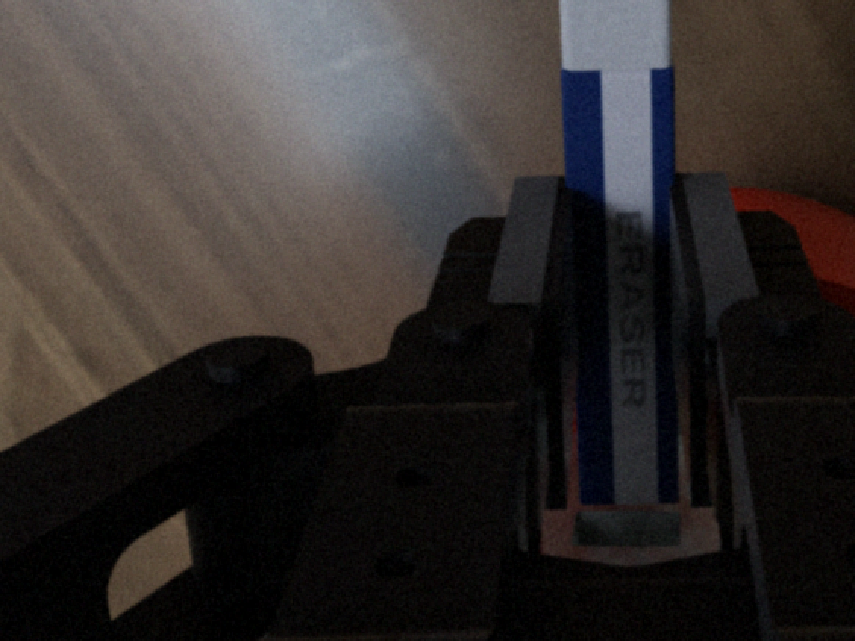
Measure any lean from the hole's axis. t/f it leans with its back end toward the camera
true
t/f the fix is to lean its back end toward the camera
false
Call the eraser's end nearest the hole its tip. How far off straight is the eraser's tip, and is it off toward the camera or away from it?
9°, away from the camera
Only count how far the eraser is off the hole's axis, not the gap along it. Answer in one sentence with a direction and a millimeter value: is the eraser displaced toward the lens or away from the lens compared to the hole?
It is displaced 4.1 mm away from the lens.
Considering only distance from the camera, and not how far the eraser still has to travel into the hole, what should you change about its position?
Move it closer to the camera
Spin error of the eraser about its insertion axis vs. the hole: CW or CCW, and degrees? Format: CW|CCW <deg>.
CCW 4
